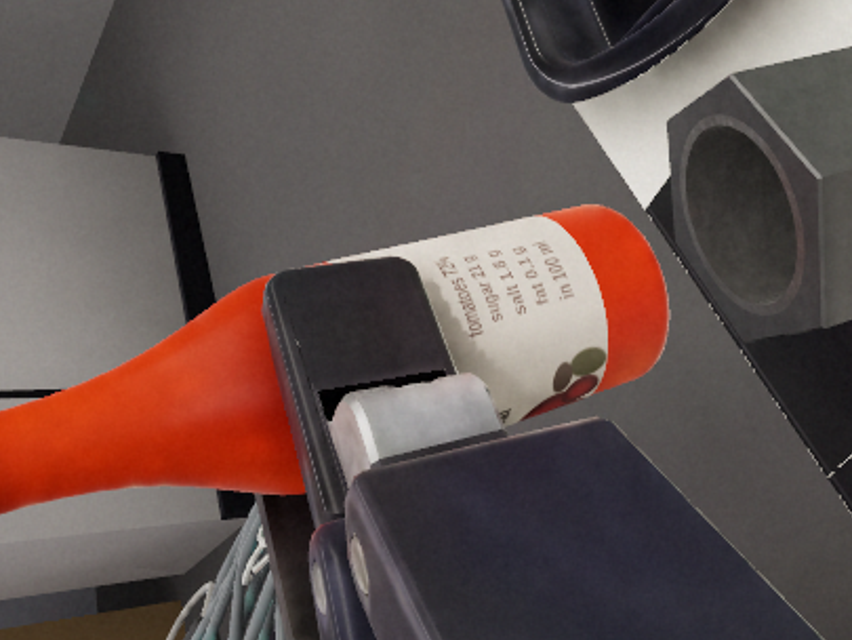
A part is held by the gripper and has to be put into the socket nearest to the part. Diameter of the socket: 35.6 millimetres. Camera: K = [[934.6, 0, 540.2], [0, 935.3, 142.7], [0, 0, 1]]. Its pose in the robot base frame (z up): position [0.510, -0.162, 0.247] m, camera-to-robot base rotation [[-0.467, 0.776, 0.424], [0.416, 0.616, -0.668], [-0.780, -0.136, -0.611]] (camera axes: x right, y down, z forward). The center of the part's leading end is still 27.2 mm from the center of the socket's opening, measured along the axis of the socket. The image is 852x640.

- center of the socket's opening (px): [736, 215]
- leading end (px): [620, 287]
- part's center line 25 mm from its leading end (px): [502, 320]
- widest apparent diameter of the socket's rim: 186 px
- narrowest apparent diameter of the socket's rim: 99 px
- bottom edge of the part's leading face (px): [644, 370]
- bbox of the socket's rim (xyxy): [685, 125, 796, 304]
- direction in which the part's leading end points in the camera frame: [0.84, -0.15, 0.52]
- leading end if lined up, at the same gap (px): [612, 251]
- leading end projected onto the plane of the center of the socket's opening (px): [743, 249]
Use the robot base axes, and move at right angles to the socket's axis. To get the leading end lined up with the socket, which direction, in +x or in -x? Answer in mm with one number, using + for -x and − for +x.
+5
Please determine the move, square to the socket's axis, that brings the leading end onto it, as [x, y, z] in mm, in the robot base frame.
[-4.6, -4.5, 2.2]
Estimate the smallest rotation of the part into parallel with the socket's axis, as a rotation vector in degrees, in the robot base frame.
[5, 9, -2]
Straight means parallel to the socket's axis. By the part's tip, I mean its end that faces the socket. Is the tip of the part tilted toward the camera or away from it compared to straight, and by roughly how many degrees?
Away from the camera, 10°
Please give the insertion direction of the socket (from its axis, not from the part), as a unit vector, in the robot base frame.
[-0.43, 0.00, -0.90]
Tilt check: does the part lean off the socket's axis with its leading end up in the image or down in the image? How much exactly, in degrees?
1° down
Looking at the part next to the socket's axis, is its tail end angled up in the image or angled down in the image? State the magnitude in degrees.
1° up
